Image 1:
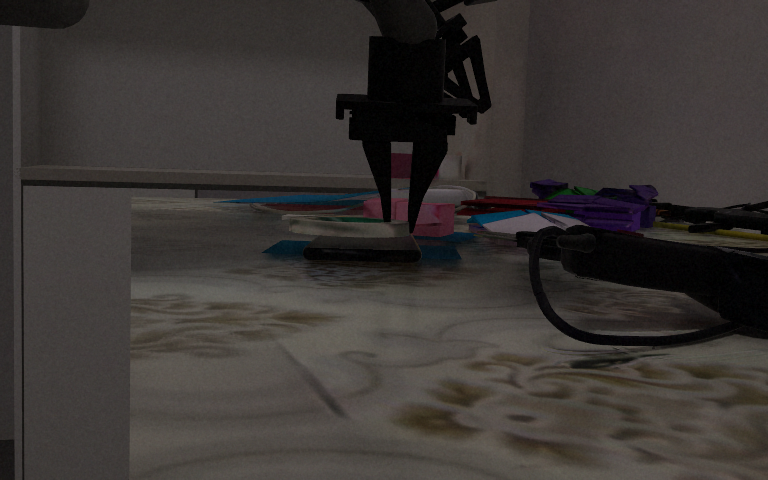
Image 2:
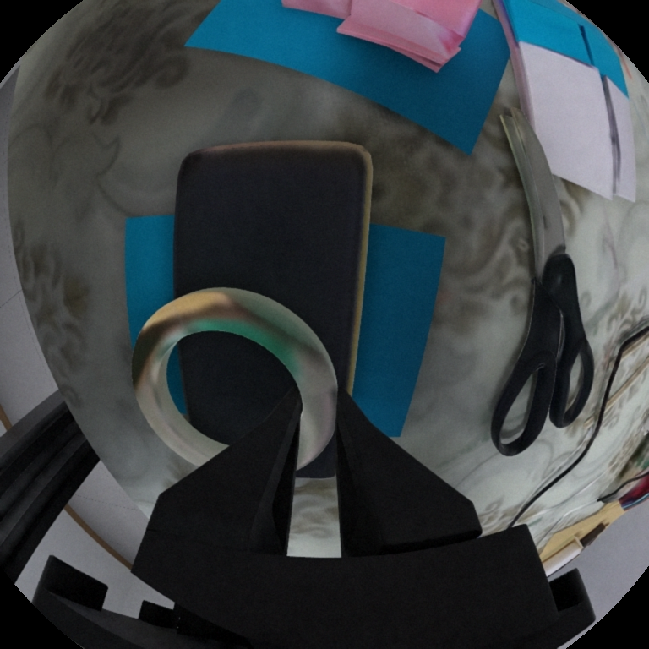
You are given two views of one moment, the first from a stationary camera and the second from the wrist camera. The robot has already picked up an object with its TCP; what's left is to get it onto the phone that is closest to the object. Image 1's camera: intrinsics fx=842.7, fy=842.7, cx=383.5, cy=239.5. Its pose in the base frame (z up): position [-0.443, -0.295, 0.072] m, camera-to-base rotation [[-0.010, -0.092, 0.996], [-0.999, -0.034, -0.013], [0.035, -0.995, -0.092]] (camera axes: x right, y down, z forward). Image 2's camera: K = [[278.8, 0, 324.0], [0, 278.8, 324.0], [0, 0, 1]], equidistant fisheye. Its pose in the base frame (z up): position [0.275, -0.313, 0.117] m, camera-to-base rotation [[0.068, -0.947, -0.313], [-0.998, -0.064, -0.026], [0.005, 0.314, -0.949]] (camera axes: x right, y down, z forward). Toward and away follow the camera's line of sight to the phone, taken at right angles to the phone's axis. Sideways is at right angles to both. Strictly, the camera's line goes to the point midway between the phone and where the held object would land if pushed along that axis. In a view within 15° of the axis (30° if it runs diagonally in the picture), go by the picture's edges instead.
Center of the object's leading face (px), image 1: x=349, y=232
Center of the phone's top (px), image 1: x=364, y=238
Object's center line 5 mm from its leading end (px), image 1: x=349, y=225
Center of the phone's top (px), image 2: x=258, y=344
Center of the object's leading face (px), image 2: x=230, y=393
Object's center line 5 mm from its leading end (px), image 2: x=227, y=399
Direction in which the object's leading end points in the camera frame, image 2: [-0.01, -0.30, 0.95]
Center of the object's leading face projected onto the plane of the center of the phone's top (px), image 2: x=234, y=386
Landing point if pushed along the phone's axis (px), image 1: x=349, y=240
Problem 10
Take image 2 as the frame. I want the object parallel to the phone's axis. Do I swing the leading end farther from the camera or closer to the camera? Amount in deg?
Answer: Closer, 1°
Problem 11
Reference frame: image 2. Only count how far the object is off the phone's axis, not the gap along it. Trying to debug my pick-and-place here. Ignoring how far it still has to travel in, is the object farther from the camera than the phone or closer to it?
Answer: Farther
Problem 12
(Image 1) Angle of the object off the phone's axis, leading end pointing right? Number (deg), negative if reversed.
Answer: 0
